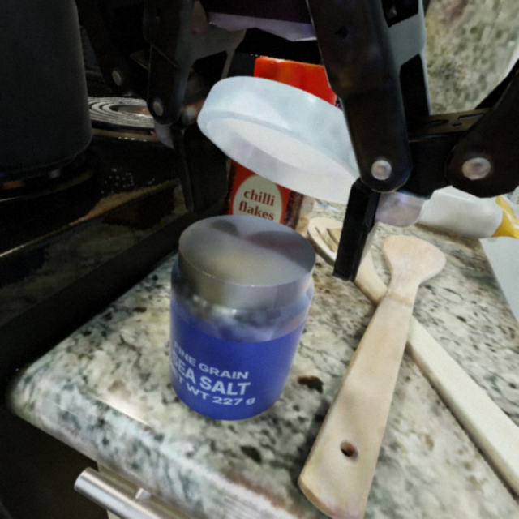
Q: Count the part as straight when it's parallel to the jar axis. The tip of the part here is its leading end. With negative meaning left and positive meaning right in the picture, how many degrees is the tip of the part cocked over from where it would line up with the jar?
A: -15°

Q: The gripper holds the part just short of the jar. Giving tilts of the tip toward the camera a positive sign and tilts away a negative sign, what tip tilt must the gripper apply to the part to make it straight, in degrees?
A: -30°

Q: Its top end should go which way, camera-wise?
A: Toward the camera.

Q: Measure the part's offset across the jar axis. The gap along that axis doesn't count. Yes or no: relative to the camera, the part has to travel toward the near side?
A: No

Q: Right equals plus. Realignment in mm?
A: -8.0 mm

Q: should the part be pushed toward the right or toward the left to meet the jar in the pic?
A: toward the left

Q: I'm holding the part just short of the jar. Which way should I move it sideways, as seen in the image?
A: Left.
